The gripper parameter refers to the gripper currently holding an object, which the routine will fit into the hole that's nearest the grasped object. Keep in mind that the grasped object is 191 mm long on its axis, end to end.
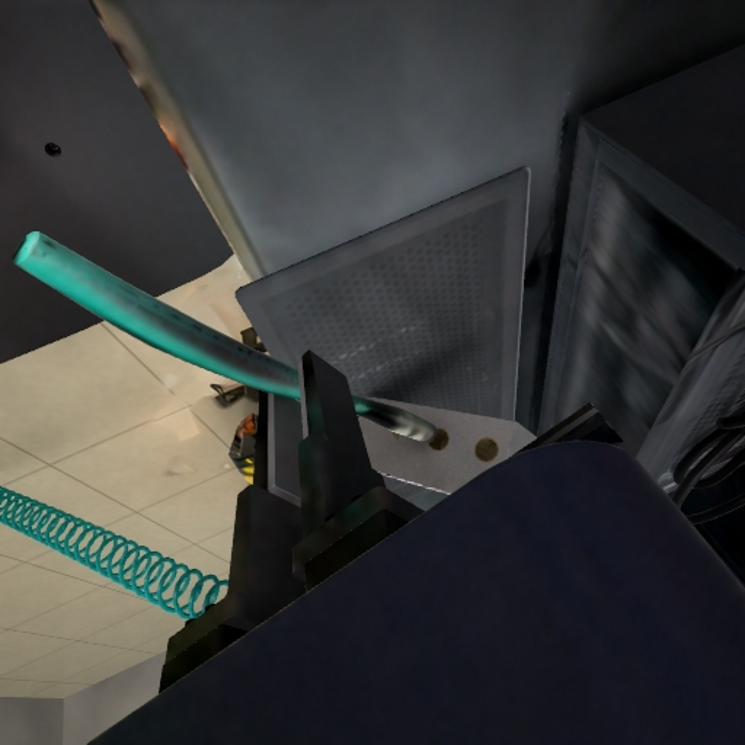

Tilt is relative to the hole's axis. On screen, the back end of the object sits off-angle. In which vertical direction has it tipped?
Down
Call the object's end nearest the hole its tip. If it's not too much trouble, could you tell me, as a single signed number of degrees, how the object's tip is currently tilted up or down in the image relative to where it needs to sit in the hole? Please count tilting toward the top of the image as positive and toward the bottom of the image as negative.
+2°
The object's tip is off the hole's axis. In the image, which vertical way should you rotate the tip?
Down
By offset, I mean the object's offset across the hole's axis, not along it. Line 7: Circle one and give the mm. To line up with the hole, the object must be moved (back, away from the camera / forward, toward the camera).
Back, away from the camera, 4 mm
